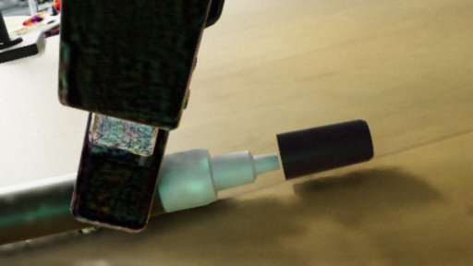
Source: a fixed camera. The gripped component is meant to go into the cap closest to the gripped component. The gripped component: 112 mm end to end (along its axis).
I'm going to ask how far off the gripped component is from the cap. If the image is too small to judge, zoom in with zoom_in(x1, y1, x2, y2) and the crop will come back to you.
zoom_in(170, 80, 320, 230)
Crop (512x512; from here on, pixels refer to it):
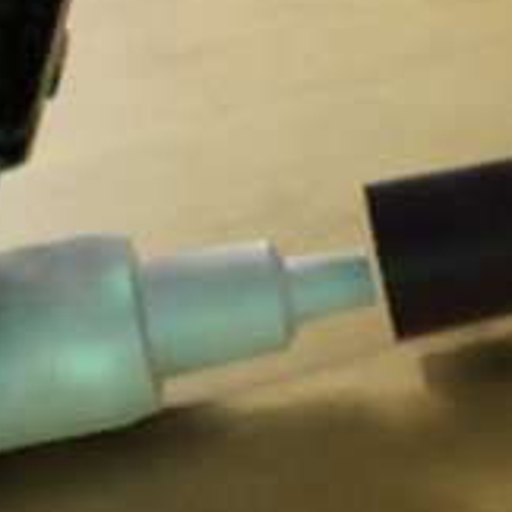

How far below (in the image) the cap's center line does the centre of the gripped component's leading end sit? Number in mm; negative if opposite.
+1
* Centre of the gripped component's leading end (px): [372, 276]
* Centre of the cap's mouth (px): [379, 263]
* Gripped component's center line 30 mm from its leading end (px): [37, 343]
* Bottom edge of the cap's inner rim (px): [393, 329]
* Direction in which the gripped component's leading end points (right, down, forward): [0.98, -0.20, -0.03]
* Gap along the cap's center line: 1 mm
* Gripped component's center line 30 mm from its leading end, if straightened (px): [38, 345]
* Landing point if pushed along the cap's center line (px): [382, 274]
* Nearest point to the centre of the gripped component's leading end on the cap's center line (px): [369, 265]
